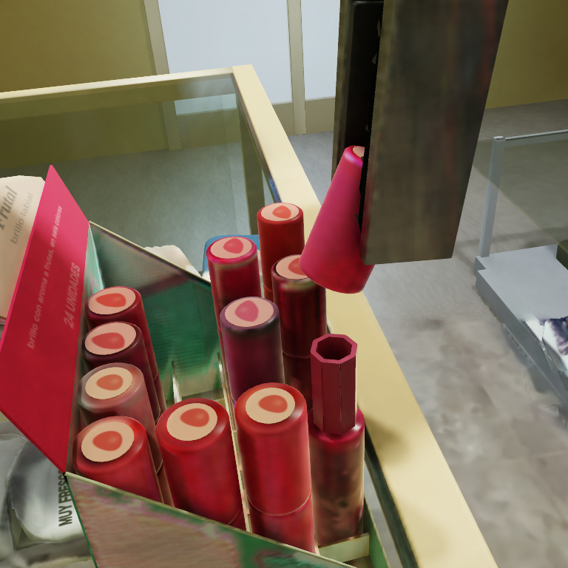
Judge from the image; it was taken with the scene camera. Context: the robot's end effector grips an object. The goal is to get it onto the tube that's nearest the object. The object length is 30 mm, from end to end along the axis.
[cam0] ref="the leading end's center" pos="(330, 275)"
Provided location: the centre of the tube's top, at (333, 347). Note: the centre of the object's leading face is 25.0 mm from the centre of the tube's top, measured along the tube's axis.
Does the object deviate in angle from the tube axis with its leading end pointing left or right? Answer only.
Left
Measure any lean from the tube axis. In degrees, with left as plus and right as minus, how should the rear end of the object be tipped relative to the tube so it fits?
+23°
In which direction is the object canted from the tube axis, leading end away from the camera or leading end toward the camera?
Toward
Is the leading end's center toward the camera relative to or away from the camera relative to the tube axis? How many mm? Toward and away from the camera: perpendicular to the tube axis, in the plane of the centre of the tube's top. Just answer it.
3 mm toward
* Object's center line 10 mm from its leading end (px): (346, 239)
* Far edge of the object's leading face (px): (329, 259)
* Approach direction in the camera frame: [0.06, 0.83, 0.56]
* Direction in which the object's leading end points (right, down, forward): [-0.34, 0.83, 0.45]
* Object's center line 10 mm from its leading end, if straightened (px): (330, 239)
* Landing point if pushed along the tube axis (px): (332, 354)
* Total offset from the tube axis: 3 mm
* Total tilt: 24 degrees
